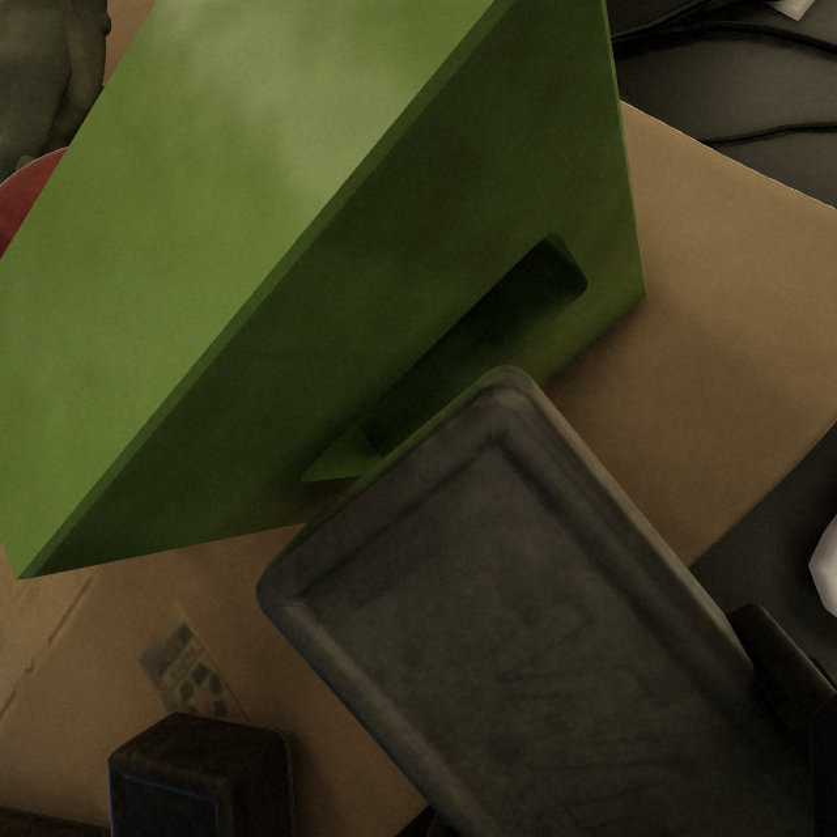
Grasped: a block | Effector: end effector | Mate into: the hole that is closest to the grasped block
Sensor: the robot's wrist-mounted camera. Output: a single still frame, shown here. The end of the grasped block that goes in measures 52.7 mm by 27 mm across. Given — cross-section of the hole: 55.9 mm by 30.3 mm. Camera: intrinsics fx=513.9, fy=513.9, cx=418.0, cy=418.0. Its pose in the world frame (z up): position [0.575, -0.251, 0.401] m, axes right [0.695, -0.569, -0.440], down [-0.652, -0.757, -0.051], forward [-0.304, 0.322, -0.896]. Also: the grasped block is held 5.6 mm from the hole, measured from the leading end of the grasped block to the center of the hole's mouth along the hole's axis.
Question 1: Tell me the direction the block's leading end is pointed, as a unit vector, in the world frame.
[0.07, 0.93, 0.36]
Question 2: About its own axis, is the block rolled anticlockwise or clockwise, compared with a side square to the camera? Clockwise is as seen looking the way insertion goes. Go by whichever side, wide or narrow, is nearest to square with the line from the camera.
Anticlockwise
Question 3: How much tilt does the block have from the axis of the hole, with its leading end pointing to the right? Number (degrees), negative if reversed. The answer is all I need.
-2.8
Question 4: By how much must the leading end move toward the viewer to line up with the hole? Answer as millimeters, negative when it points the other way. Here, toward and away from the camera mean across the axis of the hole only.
-4.5
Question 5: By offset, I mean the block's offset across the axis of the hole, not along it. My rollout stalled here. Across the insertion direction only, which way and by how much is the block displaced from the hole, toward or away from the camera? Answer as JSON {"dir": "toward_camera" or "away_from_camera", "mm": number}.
{"dir": "toward_camera", "mm": 4.5}
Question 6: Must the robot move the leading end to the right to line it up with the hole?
Yes
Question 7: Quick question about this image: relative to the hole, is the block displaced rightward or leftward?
It's displaced leftward.
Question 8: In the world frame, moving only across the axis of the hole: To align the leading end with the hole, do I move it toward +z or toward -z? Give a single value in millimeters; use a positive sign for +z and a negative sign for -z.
-9.7
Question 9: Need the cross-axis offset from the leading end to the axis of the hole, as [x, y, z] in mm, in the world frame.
[14.7, 0.0, -9.7]
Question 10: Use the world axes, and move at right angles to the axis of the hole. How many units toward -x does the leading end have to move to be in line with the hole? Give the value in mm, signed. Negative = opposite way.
-14.7
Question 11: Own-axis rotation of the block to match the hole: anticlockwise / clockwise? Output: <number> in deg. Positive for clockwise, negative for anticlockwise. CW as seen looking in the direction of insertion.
-3.4
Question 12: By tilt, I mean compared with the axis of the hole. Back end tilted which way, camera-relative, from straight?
Away from the camera.
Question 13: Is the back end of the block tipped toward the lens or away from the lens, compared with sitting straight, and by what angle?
Away from the lens, 21.5°
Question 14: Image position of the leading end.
[383, 458]
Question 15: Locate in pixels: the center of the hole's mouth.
[450, 379]
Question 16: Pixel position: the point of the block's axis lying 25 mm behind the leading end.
[480, 574]
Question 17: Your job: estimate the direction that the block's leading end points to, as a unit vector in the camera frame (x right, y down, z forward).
[-0.64, -0.77, -0.05]
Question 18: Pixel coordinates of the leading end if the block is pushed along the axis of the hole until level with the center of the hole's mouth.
[364, 432]
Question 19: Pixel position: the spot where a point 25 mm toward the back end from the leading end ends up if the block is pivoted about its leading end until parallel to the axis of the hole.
[476, 592]
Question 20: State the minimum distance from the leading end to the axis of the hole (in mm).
17.6
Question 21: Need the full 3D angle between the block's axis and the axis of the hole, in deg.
21.7
